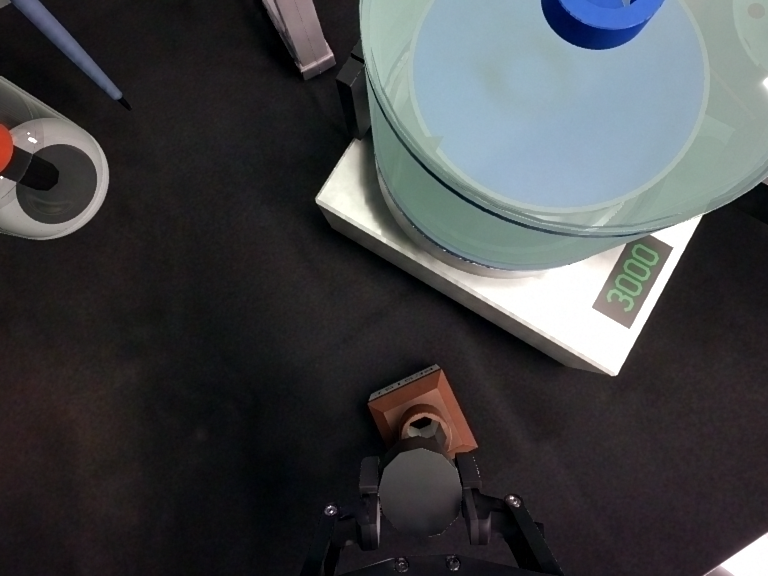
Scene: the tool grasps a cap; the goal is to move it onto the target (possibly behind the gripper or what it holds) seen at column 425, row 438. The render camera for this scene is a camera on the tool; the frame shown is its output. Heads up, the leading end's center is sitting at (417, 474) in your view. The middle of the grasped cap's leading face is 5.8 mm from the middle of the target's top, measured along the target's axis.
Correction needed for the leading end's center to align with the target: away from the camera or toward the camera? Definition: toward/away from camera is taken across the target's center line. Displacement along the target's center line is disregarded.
toward

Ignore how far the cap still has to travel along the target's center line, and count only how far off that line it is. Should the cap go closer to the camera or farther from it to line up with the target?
Closer

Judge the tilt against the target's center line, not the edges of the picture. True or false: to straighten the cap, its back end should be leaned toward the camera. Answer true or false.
false

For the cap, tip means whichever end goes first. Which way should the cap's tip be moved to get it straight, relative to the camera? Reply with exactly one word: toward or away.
toward

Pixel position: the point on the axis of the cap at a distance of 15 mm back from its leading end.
(419, 486)

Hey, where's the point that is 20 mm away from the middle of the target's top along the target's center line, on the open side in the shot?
(429, 451)

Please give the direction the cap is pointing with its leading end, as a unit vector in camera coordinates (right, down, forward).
[0.04, 0.16, 0.99]

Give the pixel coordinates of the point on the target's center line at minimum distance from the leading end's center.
(426, 441)

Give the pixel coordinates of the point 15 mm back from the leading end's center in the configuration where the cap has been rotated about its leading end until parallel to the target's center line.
(419, 488)
